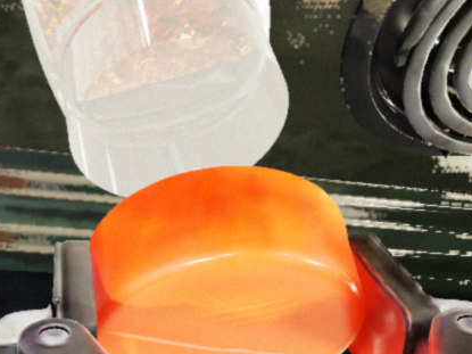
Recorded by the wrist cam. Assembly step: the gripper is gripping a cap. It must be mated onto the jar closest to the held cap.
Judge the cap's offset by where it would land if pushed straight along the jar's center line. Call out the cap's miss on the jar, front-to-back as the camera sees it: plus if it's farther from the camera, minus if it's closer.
+12 mm

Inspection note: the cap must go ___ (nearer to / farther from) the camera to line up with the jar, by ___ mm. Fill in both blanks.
Nearer to, 12 mm

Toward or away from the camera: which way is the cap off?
Away from the camera

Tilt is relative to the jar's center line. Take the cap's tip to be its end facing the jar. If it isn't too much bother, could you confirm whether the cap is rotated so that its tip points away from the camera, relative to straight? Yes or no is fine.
Yes

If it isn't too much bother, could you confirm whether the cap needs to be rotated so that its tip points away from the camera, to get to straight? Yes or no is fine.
No

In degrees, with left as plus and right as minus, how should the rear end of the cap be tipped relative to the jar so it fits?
-4.3°

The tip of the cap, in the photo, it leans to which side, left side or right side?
right

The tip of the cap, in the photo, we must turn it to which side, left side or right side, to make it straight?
left
